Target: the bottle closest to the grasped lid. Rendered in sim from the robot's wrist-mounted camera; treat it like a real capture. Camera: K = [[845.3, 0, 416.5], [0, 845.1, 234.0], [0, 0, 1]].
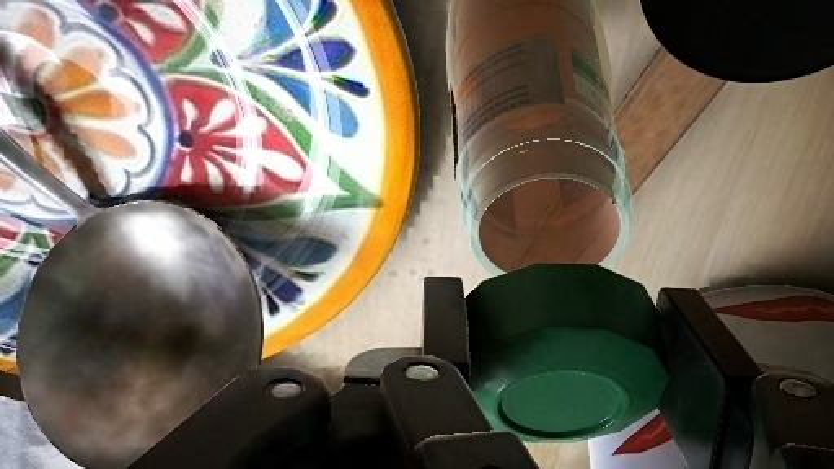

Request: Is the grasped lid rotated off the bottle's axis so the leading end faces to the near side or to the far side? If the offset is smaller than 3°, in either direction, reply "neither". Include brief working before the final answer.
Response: If it were straight, the grasped lid would be seen about 49° from end-on
It's seen about 54° from end-on
Its tail end leans 54 - 49 = 5° to the far side, so its leading end points to the near side
So: Near side
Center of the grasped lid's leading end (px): (552, 328)
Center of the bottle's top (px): (549, 235)
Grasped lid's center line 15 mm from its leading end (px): (559, 395)
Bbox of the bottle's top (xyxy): [468, 171, 631, 291]
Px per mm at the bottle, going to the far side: 3.4
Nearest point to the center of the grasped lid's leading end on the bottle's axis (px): (560, 322)
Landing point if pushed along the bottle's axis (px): (541, 241)
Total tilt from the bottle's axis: 5°
